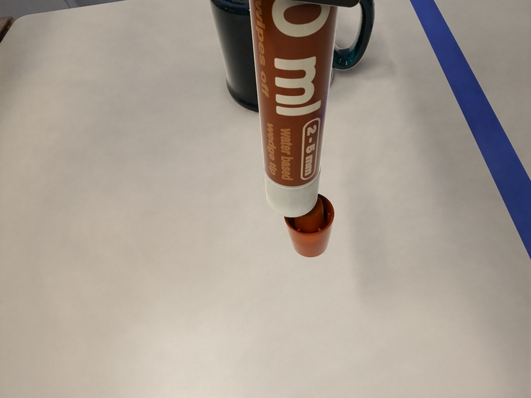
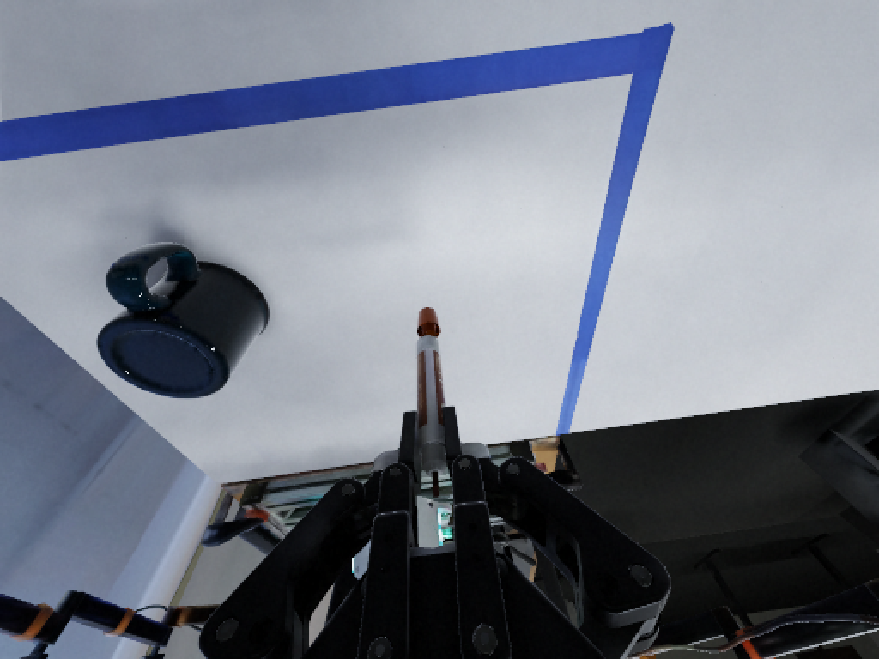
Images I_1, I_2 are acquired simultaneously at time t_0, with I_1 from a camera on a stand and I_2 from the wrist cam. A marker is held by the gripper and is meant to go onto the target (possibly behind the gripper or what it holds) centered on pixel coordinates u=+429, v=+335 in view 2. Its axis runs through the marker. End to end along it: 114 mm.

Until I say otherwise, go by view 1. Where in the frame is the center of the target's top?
[308, 204]
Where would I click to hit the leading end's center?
[291, 196]
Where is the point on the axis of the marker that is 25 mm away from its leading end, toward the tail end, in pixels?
[292, 146]
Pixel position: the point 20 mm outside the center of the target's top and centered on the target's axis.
[306, 169]
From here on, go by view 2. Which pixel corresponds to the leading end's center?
[427, 344]
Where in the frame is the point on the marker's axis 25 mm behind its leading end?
[429, 366]
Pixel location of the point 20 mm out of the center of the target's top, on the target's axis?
[431, 353]
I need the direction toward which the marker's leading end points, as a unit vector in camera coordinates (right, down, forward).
[-0.06, -0.55, 0.83]
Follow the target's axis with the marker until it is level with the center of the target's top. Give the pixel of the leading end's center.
[427, 341]
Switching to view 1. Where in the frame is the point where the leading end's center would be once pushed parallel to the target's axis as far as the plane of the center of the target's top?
[292, 201]
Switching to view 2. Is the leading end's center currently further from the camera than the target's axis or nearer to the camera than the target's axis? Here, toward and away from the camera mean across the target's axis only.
Further
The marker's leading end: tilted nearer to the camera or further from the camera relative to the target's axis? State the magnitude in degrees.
Further, 4°
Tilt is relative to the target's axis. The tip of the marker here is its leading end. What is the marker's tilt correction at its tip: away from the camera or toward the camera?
The tip needs 4° toward the camera.
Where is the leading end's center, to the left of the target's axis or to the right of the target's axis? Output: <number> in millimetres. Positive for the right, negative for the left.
-1.8
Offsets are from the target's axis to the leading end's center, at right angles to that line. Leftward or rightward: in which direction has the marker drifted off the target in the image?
Leftward
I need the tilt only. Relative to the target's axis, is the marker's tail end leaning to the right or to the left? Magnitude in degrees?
Left, 1°
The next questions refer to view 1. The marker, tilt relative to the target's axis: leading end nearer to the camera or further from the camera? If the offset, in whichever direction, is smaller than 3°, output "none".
none
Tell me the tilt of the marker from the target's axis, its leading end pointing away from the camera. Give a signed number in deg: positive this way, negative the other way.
-1
